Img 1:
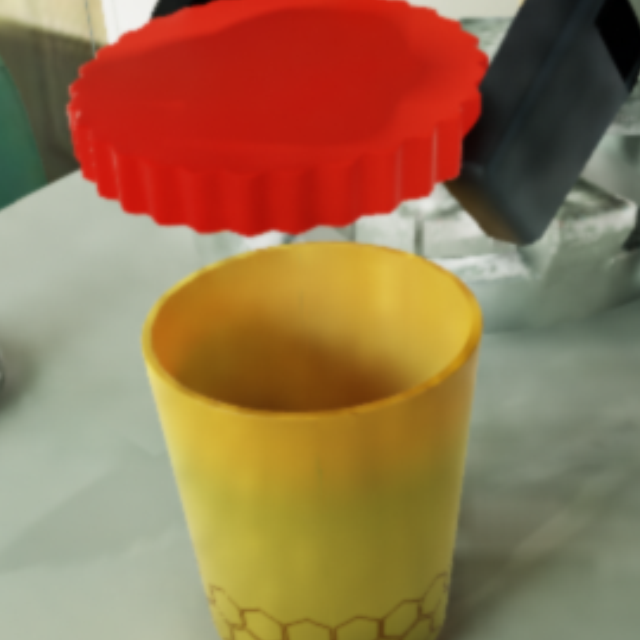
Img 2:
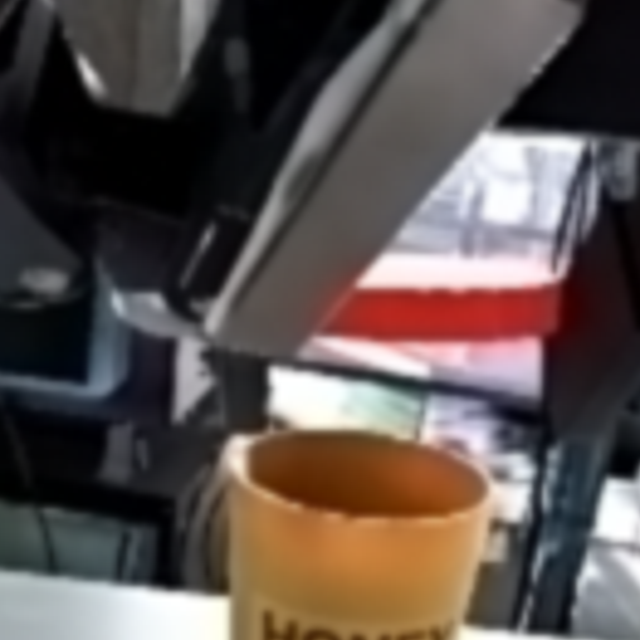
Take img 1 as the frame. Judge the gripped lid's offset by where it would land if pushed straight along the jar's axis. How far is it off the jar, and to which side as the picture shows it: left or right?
2.1 mm to the left

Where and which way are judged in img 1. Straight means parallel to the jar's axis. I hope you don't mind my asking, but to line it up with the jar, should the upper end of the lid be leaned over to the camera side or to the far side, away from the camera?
Far side

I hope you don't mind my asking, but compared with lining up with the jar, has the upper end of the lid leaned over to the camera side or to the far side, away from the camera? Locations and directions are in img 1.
Camera side

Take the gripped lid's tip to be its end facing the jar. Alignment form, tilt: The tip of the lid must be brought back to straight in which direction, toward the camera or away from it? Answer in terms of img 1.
The tip must be brought back 6.4° toward the camera.

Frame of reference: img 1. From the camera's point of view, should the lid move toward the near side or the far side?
Toward the near side.

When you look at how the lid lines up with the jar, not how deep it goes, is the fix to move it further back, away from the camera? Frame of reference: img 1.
No

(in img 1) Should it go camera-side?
Yes.
